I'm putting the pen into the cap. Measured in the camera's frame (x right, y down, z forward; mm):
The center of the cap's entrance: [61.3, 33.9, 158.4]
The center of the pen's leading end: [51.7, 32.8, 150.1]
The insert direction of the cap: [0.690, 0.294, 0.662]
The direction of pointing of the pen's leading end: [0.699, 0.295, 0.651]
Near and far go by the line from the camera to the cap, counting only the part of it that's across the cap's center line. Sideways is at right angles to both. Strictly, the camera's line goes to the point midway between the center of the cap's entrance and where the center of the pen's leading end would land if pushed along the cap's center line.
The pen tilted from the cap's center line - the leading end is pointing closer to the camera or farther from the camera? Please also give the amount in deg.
0.8 degrees closer
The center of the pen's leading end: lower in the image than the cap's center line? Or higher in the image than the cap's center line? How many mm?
2.7 mm lower
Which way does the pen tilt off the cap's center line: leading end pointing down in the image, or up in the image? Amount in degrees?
0.1 degrees up
